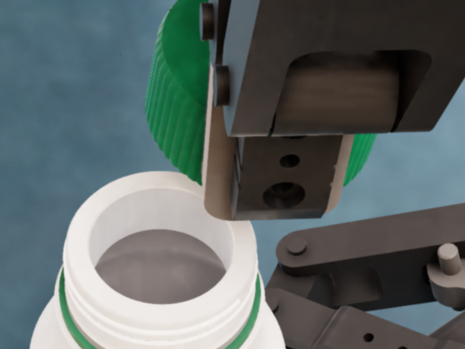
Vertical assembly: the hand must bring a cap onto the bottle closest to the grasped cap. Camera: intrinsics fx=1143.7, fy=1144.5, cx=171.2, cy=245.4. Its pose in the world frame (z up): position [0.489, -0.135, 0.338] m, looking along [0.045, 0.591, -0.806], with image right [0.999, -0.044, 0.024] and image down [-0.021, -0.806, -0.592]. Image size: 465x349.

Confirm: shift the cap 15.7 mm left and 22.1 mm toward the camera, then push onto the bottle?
Not yet. Tilt the cap's rear end 6 degrees left, pivoting on its bottom. Then make that move, and guide it straight on.
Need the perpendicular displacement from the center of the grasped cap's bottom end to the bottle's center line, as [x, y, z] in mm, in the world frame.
[-18.4, -19.9, 0.0]
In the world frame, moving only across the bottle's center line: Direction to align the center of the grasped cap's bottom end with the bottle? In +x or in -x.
-x
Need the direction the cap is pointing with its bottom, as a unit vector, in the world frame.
[-0.12, -0.01, -0.99]
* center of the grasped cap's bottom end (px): (259, 116)
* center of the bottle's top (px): (161, 242)
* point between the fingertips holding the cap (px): (255, 76)
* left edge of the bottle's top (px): (64, 234)
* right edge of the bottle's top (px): (258, 250)
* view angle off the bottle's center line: 36 degrees
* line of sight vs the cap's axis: 45 degrees
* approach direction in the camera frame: [-0.02, 0.59, 0.81]
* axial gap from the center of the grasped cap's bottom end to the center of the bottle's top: 10.8 mm
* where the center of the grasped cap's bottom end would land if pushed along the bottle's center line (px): (254, 155)
